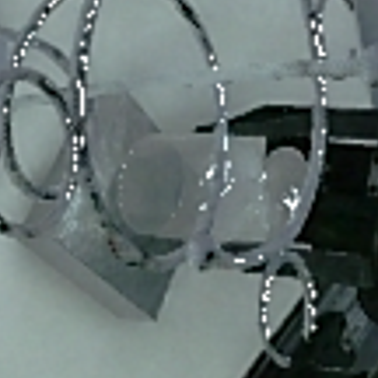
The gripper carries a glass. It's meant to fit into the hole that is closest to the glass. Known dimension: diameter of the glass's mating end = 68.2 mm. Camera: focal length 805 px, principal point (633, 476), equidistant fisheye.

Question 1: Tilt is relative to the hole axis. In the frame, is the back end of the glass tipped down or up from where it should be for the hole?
down
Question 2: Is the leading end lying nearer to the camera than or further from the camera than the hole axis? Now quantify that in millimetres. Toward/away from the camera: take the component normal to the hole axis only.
Hard to tell from this view: probably between 1.0 mm nearer and 14.0 mm further. A closer look or another angle would help.
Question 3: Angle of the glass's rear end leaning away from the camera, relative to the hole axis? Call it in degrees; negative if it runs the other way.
-2
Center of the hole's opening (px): (140, 211)
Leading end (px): (153, 184)
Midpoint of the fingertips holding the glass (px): (203, 188)
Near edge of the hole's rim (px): (102, 213)
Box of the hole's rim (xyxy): [102, 156, 174, 265]
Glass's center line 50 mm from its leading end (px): (207, 187)
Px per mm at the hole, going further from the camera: 1.0
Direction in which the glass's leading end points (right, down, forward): [-0.97, -0.22, 0.12]
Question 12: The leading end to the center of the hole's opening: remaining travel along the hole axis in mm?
Unclear at this size: roughly 0 to 22 mm. A closer look would settle it.
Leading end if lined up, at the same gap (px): (144, 211)
